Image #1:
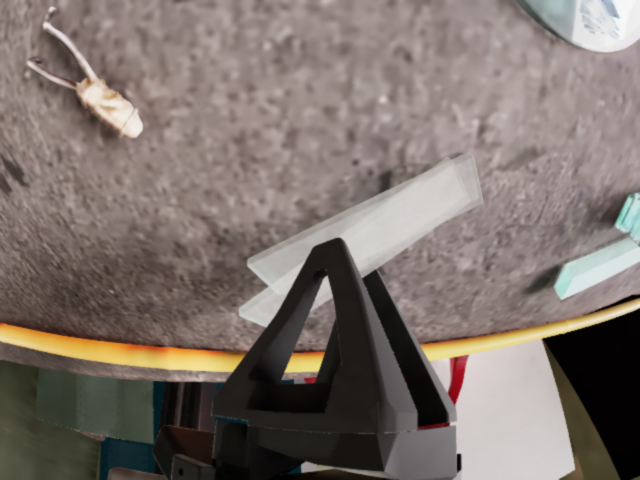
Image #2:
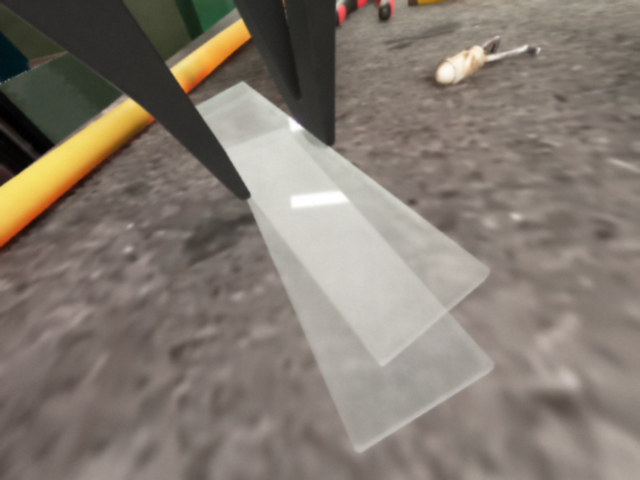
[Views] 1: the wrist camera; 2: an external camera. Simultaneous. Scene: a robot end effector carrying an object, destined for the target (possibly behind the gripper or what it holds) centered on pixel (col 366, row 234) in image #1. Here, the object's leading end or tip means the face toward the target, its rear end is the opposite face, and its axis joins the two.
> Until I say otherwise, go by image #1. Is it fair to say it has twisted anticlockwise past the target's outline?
Yes
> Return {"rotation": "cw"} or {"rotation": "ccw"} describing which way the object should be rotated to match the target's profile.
{"rotation": "cw"}
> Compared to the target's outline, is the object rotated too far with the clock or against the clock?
against
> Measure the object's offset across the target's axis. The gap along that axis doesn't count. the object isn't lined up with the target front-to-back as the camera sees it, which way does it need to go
forward, toward the camera
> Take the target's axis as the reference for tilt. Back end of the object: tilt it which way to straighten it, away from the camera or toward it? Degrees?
Toward the camera, 4°
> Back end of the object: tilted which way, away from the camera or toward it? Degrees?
Away from the camera, 4°
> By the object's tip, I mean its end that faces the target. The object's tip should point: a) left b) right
b
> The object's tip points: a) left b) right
a
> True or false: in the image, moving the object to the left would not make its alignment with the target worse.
False
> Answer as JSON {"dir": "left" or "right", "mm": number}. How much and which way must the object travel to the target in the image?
{"dir": "right", "mm": 10.1}
